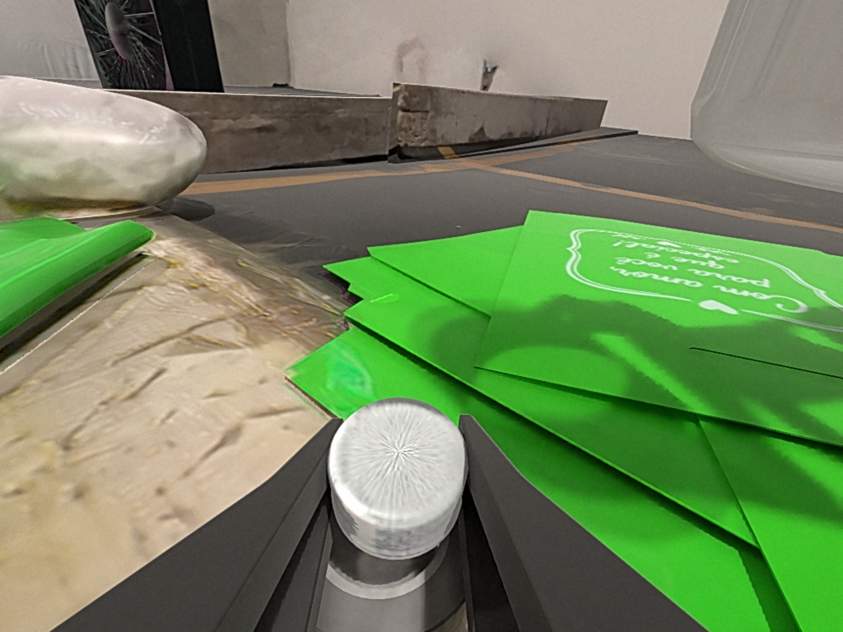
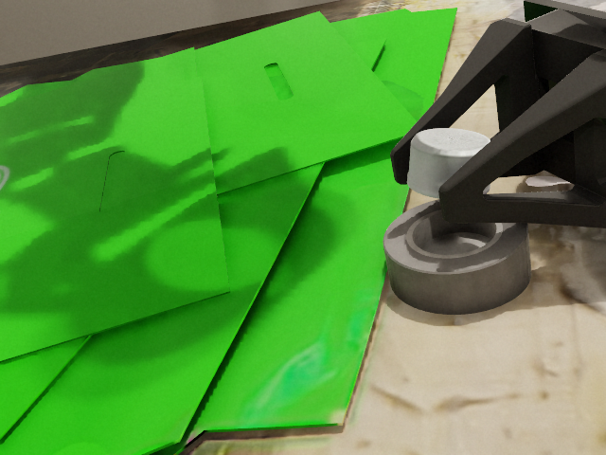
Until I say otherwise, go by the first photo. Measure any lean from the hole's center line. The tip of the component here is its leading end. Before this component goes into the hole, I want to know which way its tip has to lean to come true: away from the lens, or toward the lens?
Toward the lens

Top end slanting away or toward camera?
toward

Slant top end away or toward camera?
away

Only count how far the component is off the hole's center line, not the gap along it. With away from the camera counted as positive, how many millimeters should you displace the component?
2.8 mm

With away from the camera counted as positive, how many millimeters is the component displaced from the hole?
-2.8 mm

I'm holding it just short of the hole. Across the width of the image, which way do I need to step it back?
To the left.

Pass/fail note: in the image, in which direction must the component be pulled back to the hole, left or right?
Left
